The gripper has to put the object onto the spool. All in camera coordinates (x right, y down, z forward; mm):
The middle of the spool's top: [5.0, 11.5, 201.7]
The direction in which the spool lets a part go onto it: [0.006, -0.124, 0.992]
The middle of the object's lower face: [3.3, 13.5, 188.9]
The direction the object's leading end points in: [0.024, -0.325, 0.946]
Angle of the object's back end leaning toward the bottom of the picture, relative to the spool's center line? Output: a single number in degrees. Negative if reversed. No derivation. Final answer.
11.8

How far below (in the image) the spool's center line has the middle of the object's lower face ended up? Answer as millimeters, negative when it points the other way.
0.4

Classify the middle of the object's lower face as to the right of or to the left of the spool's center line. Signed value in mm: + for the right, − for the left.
-1.5

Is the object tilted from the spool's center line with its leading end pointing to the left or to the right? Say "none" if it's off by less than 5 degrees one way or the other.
none
